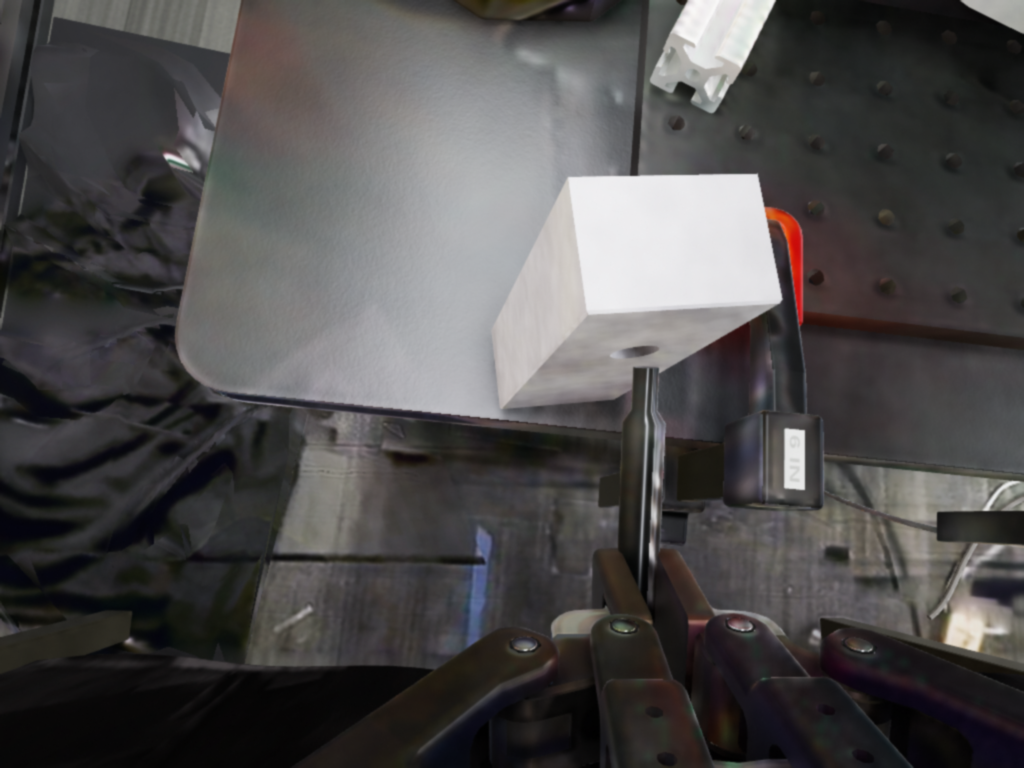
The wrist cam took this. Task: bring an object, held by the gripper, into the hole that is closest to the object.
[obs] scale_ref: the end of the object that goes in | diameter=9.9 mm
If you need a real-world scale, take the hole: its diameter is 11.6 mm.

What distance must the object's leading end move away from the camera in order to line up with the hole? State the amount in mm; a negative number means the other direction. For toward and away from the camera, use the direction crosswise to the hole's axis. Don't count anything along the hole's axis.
0.3
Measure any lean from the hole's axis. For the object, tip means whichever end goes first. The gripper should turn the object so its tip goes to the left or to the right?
So the tip goes to the left.
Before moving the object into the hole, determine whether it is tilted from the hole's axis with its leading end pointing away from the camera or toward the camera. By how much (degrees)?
toward, 15.2°
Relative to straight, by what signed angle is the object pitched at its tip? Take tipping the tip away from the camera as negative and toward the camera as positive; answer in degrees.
+15.2°
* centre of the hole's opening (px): (634, 352)
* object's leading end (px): (646, 367)
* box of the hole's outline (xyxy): [610, 345, 659, 358]
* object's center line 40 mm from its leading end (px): (639, 533)
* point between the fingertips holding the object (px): (633, 585)
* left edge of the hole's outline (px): (610, 356)
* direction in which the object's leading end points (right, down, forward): [0.02, -0.99, -0.10]
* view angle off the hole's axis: 77.8°
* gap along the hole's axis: 4.0 mm
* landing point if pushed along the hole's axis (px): (643, 350)
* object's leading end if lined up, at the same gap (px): (637, 368)
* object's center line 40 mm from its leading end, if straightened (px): (673, 542)
